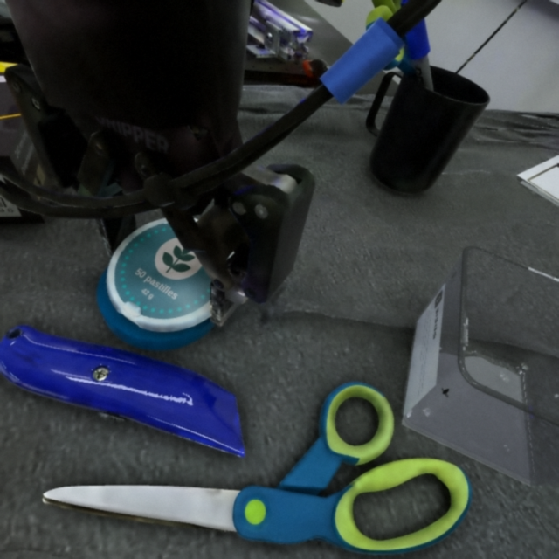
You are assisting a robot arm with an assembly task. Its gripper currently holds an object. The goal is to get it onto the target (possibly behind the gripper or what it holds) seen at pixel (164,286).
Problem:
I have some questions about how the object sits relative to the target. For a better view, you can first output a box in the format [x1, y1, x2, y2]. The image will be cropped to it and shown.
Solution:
[20, 140, 300, 420]
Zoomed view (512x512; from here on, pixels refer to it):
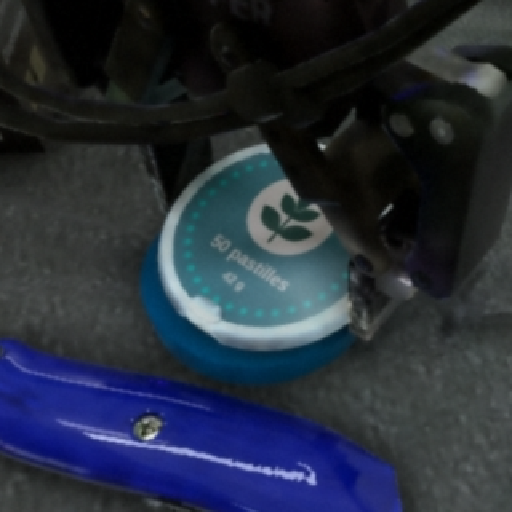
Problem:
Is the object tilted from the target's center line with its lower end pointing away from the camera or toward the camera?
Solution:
away
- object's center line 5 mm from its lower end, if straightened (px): (280, 230)
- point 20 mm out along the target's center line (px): (261, 230)
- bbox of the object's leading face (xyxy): [161, 146, 397, 351]
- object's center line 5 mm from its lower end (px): (277, 232)
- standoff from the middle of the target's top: 14 mm
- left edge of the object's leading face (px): (161, 259)
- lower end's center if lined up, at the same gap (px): (262, 243)
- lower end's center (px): (281, 240)
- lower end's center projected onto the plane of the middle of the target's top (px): (282, 265)
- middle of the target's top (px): (264, 268)
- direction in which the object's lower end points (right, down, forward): [-0.02, 0.45, 0.89]
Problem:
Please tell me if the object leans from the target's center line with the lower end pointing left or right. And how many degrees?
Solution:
13° right
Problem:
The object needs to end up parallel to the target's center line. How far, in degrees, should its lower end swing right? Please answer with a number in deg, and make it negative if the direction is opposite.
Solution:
-13
